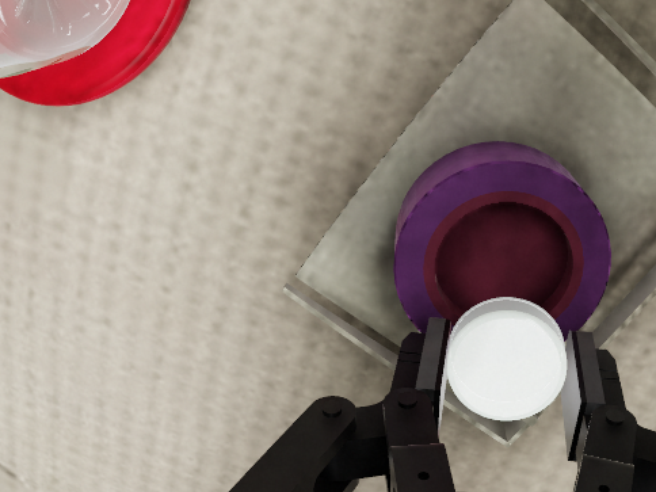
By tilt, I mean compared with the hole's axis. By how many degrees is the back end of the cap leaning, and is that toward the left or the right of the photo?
4.9°, toward the left.
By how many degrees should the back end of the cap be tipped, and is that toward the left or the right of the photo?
4.9°, toward the right.
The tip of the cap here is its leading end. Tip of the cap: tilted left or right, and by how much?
Right by 4.9°
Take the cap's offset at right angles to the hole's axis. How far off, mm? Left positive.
7 mm
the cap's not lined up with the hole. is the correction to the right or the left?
to the right
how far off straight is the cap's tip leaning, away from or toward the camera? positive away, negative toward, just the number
+8.6°
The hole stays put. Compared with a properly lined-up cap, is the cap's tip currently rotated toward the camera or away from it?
The tip is rotated 8.6° away from the camera.
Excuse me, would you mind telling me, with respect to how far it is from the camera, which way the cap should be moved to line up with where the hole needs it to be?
Nearer the camera
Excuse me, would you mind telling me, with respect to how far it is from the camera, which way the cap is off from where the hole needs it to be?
Too far from the camera
